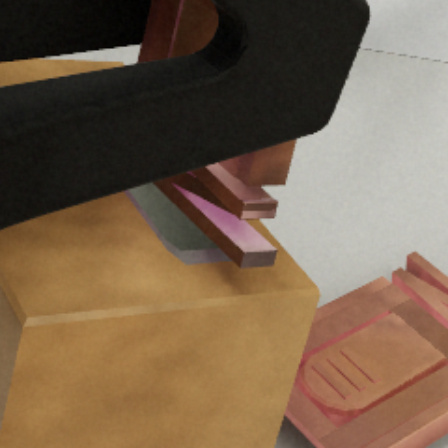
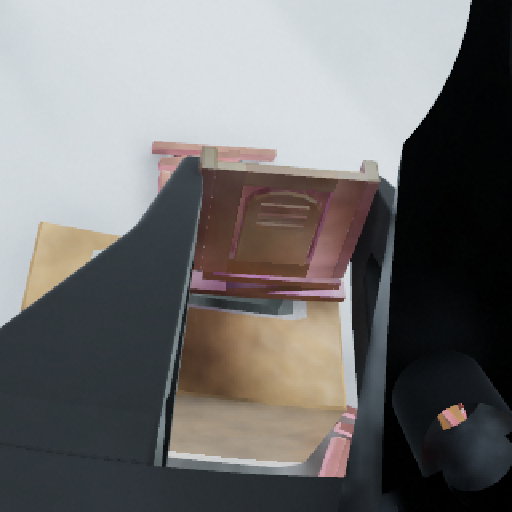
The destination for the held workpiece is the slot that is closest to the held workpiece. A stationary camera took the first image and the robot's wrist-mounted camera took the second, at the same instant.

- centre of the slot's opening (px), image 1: (149, 168)
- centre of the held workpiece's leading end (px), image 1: (186, 200)
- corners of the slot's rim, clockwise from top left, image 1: (62, 101), (129, 102), (248, 246), (174, 251)
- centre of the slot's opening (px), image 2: (199, 285)
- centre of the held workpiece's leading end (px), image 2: (259, 289)
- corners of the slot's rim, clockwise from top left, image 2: (107, 251), (292, 279), (293, 317), (101, 290)
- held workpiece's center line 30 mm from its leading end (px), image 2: (285, 189)
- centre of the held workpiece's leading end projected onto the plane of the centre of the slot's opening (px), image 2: (256, 295)
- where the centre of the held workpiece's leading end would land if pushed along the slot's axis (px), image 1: (182, 216)
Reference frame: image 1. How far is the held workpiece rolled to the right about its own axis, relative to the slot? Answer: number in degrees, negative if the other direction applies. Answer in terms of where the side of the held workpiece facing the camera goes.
2
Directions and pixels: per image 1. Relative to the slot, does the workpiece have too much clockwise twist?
No.
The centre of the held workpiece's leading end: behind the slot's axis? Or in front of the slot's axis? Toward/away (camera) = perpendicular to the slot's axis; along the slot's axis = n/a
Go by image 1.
in front
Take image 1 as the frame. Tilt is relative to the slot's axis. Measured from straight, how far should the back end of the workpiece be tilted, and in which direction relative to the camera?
5°, toward the camera
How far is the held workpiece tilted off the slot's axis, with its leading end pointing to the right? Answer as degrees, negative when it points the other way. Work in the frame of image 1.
1
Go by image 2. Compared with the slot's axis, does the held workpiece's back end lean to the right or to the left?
left
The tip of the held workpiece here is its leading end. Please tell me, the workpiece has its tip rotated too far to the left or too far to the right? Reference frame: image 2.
Too far to the right.
